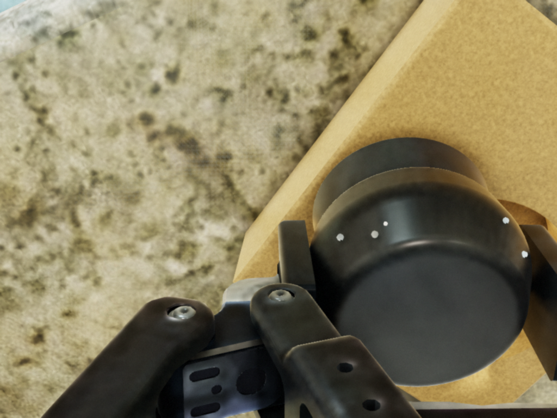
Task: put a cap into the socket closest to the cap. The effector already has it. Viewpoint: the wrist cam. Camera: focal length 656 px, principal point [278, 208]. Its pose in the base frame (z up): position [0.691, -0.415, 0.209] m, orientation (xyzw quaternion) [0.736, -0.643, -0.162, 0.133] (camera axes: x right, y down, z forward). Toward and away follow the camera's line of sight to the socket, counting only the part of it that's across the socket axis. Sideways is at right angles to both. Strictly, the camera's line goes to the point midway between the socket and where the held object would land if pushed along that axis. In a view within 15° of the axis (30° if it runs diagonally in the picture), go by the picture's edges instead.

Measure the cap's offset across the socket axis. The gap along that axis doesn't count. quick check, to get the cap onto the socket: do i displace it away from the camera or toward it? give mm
away from the camera, 34.4 mm
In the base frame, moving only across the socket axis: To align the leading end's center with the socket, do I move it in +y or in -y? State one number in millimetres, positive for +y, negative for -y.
-28.4
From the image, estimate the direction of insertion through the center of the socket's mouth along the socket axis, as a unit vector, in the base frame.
[0.00, 0.00, -1.00]
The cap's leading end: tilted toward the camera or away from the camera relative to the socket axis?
toward
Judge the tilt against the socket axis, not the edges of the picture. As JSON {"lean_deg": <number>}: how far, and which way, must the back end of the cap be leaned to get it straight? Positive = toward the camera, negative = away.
{"lean_deg": 11}
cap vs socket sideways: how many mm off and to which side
13.7 mm, left
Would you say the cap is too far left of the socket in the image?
Yes
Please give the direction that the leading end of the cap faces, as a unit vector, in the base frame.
[0.17, 0.07, -0.98]
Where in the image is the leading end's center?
[399, 214]
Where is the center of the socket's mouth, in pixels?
[475, 286]
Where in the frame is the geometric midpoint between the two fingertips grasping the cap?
[404, 250]
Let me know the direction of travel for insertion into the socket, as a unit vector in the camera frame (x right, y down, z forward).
[0.07, -0.40, 0.91]
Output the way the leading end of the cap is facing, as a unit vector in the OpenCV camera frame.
[0.02, -0.56, 0.83]
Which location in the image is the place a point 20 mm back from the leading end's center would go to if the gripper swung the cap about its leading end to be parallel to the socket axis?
[408, 247]
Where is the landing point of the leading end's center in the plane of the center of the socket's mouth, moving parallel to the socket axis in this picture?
[396, 201]
